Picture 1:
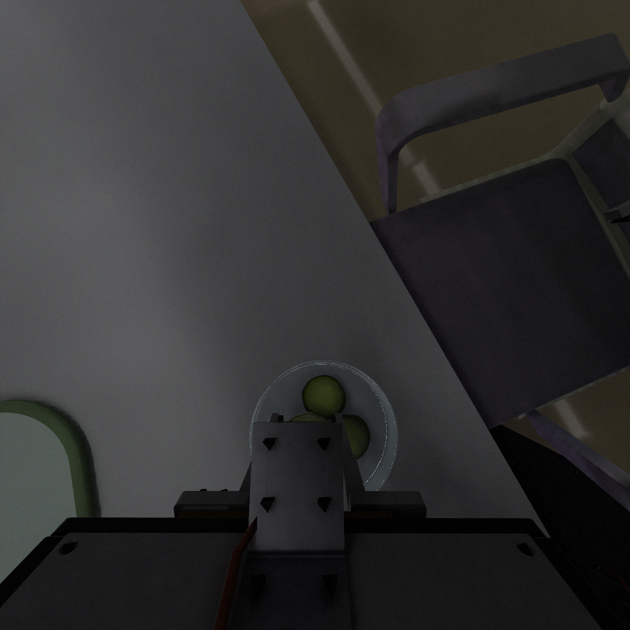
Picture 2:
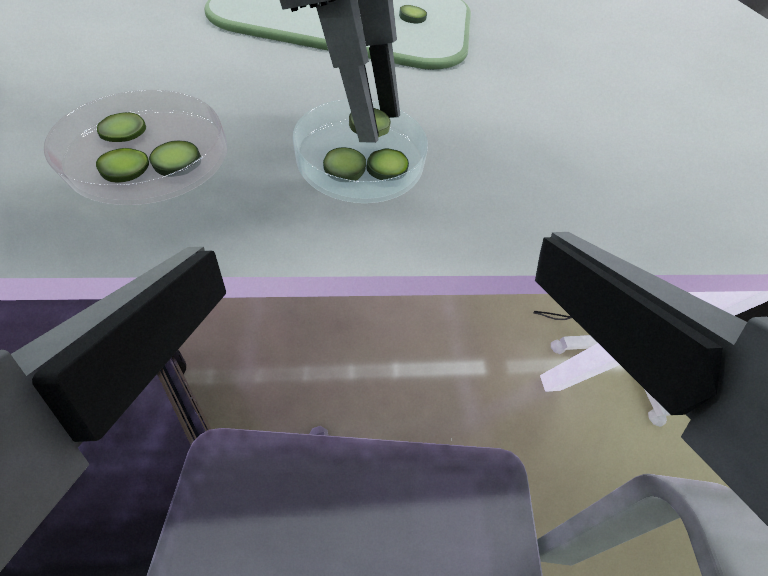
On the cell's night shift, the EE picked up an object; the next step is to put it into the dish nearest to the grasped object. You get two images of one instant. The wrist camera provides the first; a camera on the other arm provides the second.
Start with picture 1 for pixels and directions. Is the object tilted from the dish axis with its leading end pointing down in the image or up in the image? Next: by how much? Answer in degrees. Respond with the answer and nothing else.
Down, 1 deg
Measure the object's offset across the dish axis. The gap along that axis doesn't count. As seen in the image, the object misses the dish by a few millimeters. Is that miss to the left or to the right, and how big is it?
To the left, 11.7 mm
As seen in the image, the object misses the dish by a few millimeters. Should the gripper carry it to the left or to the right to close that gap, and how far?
To the right, 11.7 mm
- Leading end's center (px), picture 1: [306, 435]
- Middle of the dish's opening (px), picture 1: [324, 436]
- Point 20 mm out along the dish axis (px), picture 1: [327, 445]
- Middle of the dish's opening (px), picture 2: [361, 136]
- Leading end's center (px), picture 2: [370, 125]
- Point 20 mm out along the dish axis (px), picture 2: [362, 108]
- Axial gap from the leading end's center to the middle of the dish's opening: 0.0023 m
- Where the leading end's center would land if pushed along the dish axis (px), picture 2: [370, 128]
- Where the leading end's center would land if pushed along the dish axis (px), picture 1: [306, 435]
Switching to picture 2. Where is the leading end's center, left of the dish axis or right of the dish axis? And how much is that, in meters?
Right, 0.0058 m
